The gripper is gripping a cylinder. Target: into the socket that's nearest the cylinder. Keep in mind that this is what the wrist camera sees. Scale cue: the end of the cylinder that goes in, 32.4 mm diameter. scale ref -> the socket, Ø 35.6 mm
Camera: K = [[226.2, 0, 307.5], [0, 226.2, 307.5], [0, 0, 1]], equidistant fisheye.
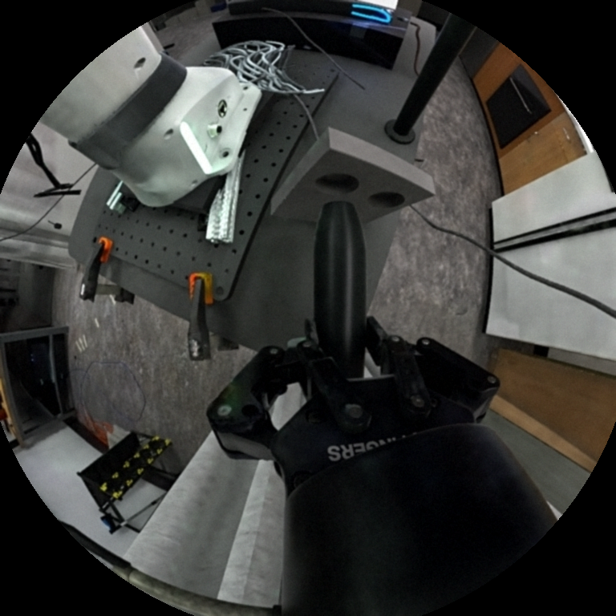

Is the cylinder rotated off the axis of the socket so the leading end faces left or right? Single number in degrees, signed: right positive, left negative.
1

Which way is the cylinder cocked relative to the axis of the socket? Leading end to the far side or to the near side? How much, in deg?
near side, 4°

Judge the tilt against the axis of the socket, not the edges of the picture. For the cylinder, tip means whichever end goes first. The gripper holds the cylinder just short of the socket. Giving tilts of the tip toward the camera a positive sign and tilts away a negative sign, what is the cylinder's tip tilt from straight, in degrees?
+4°
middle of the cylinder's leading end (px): (338, 205)
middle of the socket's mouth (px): (336, 184)
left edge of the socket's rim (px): (314, 185)
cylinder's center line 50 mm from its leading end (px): (340, 270)
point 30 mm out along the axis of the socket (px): (338, 218)
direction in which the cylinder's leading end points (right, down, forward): [-0.01, -1.00, -0.09]
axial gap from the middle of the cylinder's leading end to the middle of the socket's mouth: 19.9 mm
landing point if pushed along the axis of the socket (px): (337, 183)
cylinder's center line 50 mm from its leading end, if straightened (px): (340, 269)
